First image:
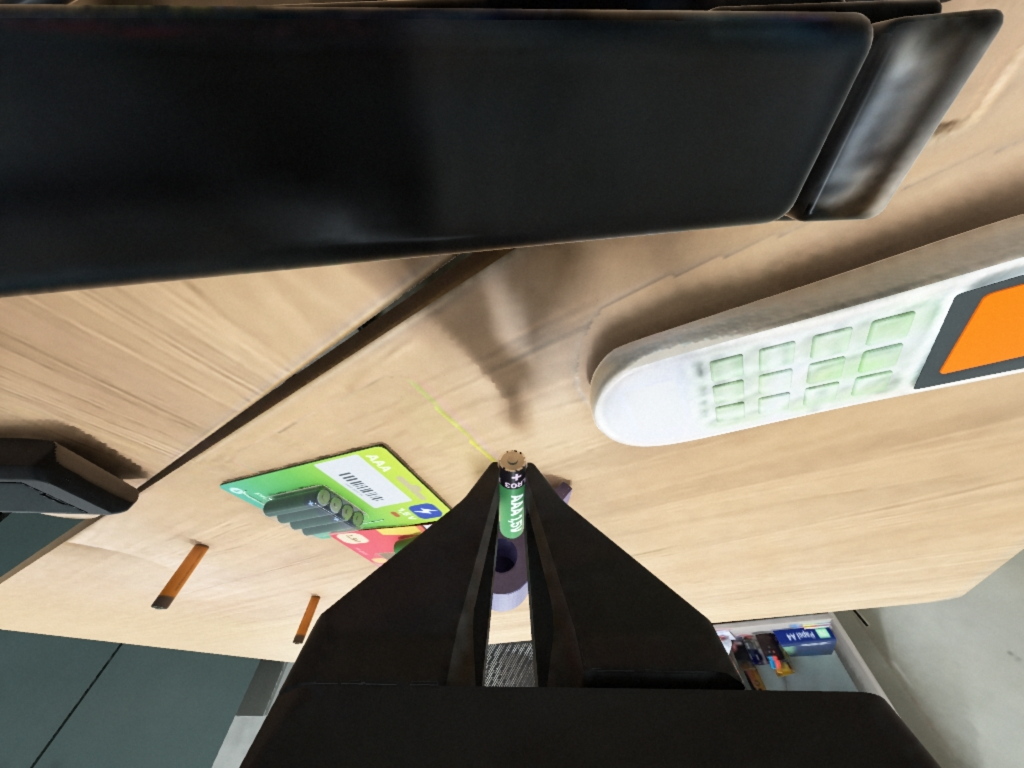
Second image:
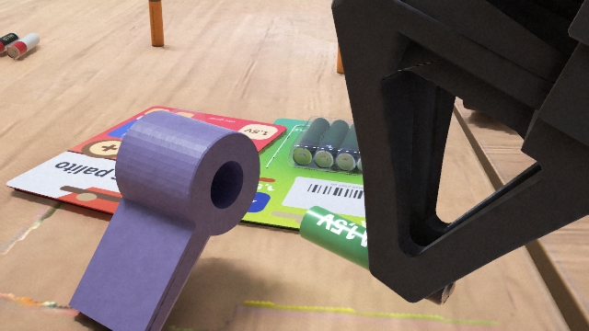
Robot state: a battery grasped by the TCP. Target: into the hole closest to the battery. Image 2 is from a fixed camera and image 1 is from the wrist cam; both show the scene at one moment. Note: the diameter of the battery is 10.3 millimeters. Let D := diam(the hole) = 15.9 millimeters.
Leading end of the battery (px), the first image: x=511, y=527
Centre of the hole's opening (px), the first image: x=501, y=554
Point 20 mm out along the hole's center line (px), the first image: x=501, y=539
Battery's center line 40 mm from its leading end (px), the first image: x=512, y=466
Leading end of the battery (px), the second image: x=308, y=221
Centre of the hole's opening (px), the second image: x=227, y=184
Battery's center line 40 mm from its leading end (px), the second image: x=436, y=282
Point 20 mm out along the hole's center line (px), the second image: x=277, y=202
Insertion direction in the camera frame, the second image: [-0.81, -0.25, 0.52]
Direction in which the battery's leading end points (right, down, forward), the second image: [-0.81, -0.35, 0.47]
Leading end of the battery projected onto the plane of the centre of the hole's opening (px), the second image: x=217, y=188
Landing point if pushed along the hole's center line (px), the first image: x=510, y=555
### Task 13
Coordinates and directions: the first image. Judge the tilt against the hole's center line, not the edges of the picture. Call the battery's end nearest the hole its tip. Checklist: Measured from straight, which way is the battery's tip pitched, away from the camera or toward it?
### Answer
The tip is pitched 6° toward the camera.
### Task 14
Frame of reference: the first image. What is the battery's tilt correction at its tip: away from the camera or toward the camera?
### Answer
The tip needs 6° away from the camera.
